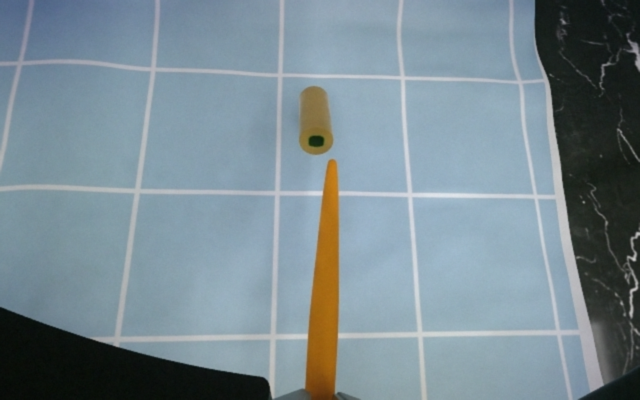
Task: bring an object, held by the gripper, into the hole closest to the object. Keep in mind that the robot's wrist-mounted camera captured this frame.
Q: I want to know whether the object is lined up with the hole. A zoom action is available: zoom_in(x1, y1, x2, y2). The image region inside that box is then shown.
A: zoom_in(280, 120, 380, 220)
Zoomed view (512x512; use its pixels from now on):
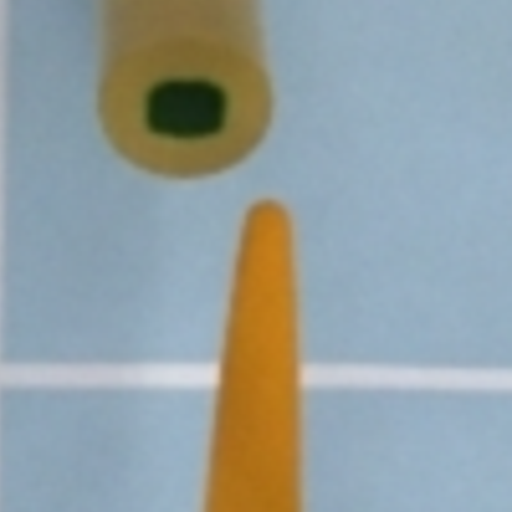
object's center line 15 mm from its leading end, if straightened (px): [280, 318]
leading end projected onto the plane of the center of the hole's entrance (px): [263, 161]
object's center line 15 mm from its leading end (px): [261, 325]
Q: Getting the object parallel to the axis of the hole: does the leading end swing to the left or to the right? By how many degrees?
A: left, 6°
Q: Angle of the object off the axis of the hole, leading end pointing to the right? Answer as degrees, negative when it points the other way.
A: 6
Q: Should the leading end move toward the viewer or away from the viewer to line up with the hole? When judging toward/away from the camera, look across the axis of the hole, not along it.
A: toward
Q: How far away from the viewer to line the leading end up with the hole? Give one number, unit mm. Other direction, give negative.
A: -7
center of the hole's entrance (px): [186, 110]
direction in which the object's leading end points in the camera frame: [0.06, -0.76, 0.65]
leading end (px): [268, 206]
